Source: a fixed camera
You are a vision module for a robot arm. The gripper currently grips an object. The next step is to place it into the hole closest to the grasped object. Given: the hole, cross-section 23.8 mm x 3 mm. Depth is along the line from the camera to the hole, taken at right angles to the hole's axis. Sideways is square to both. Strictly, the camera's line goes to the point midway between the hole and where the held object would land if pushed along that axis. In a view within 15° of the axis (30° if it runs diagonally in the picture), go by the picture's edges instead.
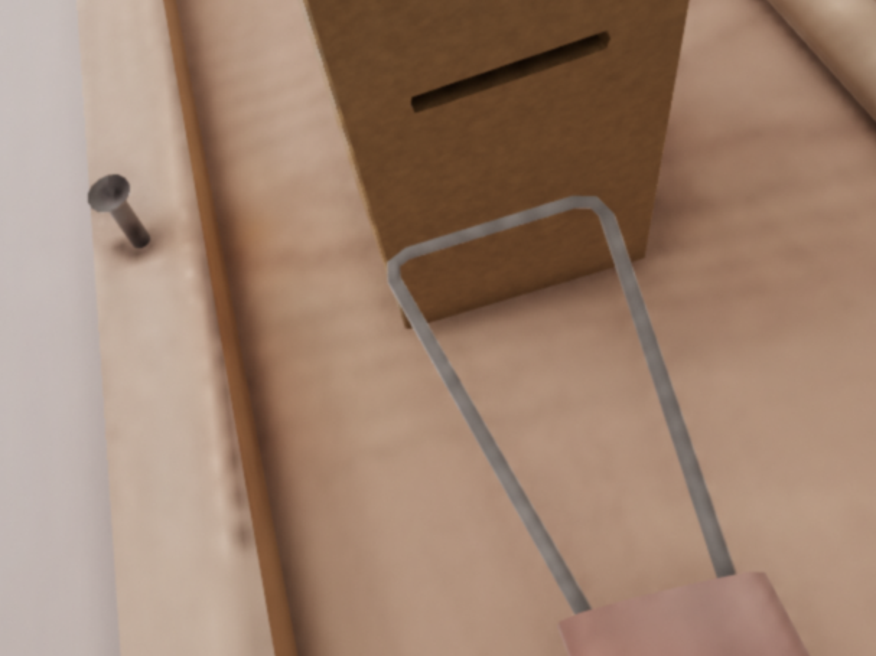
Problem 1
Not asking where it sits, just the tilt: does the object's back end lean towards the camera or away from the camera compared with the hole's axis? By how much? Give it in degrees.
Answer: away, 1°
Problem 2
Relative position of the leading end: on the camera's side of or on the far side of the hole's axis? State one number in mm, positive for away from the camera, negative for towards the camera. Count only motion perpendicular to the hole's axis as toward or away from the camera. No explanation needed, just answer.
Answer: -7.4
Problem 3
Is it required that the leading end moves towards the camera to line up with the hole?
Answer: no
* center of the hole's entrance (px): (508, 73)
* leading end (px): (487, 222)
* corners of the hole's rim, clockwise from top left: (408, 98), (611, 29), (609, 48), (412, 114)
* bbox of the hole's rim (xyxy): [408, 29, 611, 114]
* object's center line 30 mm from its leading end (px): (625, 531)
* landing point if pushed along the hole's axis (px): (419, 71)
